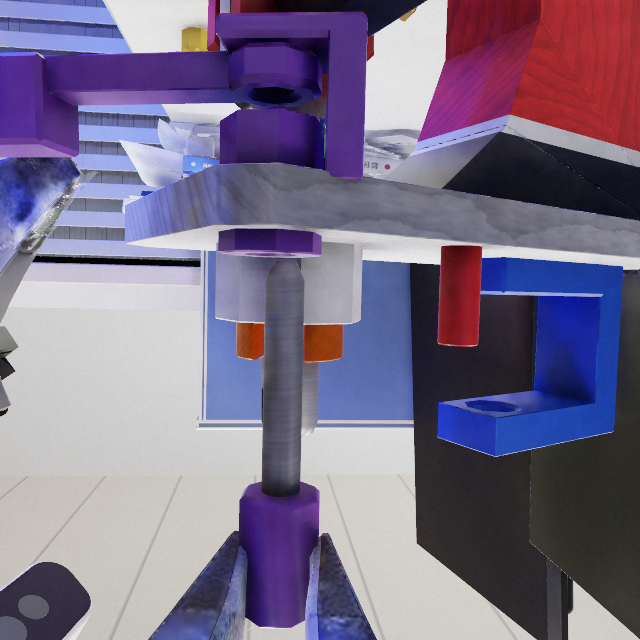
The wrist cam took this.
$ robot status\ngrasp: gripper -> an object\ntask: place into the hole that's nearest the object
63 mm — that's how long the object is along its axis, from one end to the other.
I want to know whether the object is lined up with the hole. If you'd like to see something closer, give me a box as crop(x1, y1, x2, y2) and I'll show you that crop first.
crop(180, 210, 390, 420)
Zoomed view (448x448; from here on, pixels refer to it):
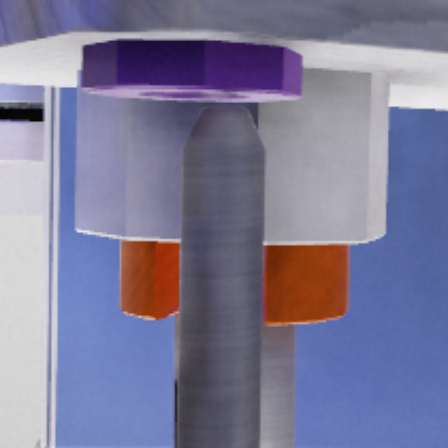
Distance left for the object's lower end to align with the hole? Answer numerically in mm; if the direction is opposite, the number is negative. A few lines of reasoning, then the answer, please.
Leading end at (224, 107), hole at (193, 95)
Gap along the axis ≈ 1.2 mm
Pushed straight in, it lands at (225, 92)
Its miss has a component of 32.0 px right
Scale that way ≈ 11.69 px/mm
Offset = 32.0 / 11.69 = 2.7 mm
Answer: +2.7
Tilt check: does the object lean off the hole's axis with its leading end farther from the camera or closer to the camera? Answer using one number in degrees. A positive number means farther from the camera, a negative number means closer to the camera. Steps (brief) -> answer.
Leading end at (224, 107)
20 mm back along its center line: (220, 346)
If it were straight, that would be at (219, 345)
The difference has a component of 0.8 px closer to the camera
At about 1.84 px/mm, that's 0.8 / 1.84 = 0.4 mm
Its back end leans asin(0.4 / 20) = 1° that way, so its leading end points farther from the camera
Answer: +1
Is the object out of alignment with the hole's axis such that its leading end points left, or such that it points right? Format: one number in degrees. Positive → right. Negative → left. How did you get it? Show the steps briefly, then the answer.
Leading end at (224, 107)
20 mm back along its center line: (220, 346)
If it were straight, that would be at (219, 345)
The difference has a component of 0.3 px right
At about 11.93 px/mm, that's 0.3 / 11.93 = 0.0 mm
Its back end leans asin(0.0 / 20) = 0° that way
Answer: 0
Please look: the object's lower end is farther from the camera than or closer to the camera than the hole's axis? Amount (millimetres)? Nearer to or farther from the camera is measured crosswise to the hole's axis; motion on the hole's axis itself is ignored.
Hard to tell from this view: probably between 14.0 mm closer and 0.0 mm. I'd look again from closer, or from another side.
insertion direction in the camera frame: [0.03, -1.00, -0.06]
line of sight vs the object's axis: 86 deg
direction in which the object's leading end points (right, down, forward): [0.02, -1.00, -0.04]
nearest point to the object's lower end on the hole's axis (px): (192, 109)
